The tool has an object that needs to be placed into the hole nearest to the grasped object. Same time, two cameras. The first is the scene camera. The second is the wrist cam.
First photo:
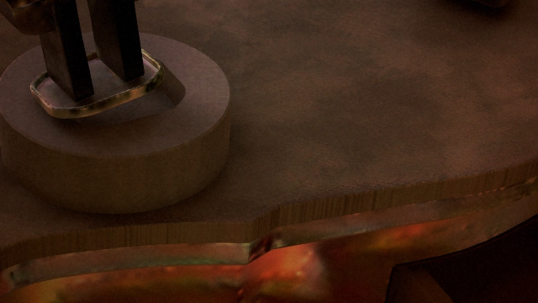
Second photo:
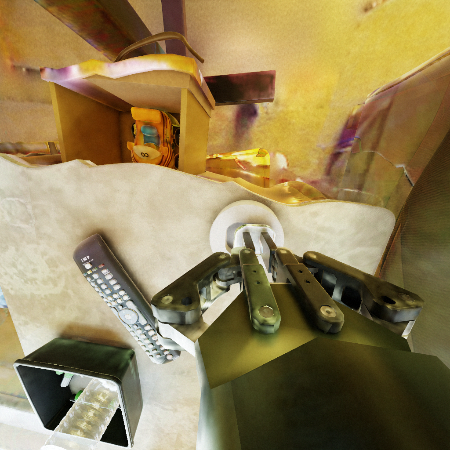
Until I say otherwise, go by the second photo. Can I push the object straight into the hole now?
Not yet. Tilt the object's back end 7° left and 11° towards the camera, pivoting on its leading end. Move the object 7.9 mm left and 2.8 mm away from the camera. Then slide it straight in.

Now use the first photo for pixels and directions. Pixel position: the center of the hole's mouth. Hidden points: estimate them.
[115, 87]

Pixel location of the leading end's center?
[98, 85]

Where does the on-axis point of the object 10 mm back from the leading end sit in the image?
[91, 58]

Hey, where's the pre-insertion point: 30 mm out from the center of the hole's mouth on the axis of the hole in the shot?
[115, 7]

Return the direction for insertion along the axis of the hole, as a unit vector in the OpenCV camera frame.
[-0.08, 0.81, 0.59]

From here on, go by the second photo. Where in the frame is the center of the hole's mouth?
[245, 240]

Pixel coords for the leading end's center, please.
[253, 239]

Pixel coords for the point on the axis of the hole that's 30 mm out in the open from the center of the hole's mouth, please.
[245, 253]

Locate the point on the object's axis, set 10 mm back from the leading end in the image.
[255, 245]

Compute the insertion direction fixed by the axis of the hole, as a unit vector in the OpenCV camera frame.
[0.13, -0.30, 0.94]

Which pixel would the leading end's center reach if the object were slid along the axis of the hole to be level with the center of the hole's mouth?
[253, 237]

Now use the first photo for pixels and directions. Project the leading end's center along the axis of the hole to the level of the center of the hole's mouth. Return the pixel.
[99, 98]

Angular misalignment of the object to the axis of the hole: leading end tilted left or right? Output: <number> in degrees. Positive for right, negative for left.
11
